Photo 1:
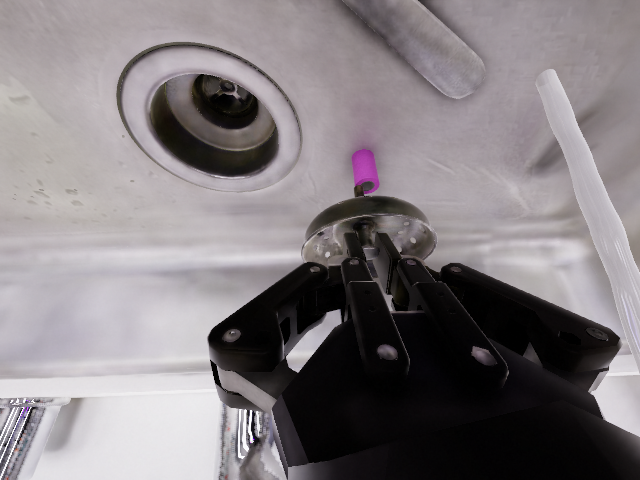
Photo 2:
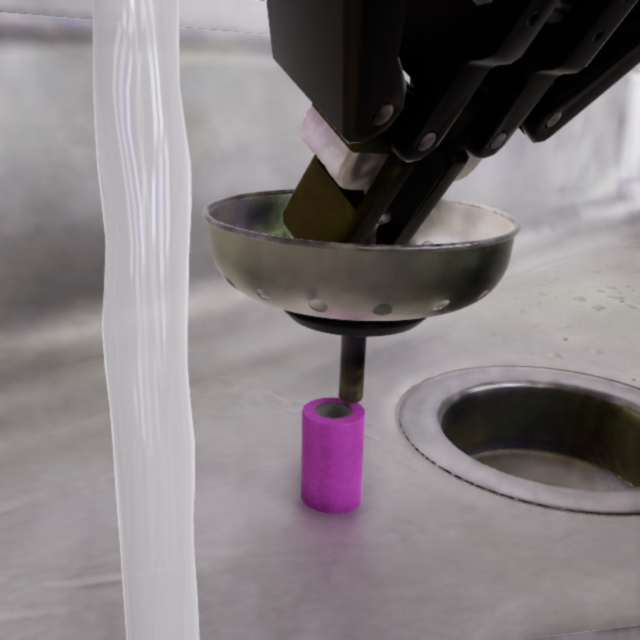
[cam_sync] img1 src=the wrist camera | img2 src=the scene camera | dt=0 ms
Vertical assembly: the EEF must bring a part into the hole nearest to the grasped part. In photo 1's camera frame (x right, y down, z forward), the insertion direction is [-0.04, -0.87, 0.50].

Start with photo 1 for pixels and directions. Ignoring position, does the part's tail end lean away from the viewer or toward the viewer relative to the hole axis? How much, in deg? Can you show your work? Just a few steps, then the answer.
If it were straight, the part would be seen about 50° from end-on
It's seen about 49° from end-on
Its tail end leans 50 - 49 = 1° toward the viewer, so its leading end points away from the viewer
So: toward, 1 degree

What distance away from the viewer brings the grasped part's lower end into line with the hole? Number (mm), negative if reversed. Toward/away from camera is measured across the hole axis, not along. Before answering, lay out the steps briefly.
Photo 1: leading end at x=358, y=187, hole at x=367, y=186
Photo 2: leading end at x=350, y=400, hole at x=333, y=410
Let g be the gap along the axis, d the offset away from photo 1's camera, and s the offset to the right in photo 1
s ≈ -6.2 mm
In photo 1 it looks -0.3 mm out along the axis: 0.77 g + 0.64 d + 0.01 s = -0.3
In photo 2 it looks 4.5 mm across the axis (right is positive): -0.87 d - 0.49 s = 4.5
Solving: g = 1.1 mm, d = -1.7 mm
So: 1.7

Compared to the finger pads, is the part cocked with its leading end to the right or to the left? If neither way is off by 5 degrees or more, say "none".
none
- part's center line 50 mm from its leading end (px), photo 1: x=367, y=251
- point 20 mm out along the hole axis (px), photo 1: x=371, y=209
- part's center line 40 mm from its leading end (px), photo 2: x=357, y=258
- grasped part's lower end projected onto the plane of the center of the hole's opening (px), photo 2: x=350, y=403
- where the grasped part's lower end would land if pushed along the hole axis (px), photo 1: x=358, y=186
